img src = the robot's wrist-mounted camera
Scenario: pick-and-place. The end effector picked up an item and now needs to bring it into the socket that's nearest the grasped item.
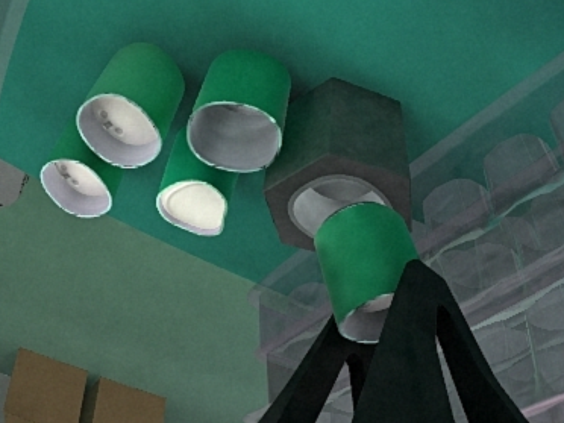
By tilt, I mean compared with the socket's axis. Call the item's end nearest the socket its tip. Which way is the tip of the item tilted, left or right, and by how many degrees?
Left, 14 degrees

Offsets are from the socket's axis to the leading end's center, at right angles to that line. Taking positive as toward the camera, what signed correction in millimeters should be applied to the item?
-3.1 mm

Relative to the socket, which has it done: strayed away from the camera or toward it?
toward

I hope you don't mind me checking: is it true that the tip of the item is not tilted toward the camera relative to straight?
No

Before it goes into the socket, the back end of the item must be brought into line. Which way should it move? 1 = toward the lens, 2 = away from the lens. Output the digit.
1

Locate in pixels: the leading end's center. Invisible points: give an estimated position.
[357, 224]

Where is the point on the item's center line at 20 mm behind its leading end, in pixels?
[374, 275]

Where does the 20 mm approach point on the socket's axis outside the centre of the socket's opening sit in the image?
[341, 261]

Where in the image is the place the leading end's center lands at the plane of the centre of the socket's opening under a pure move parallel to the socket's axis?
[356, 207]
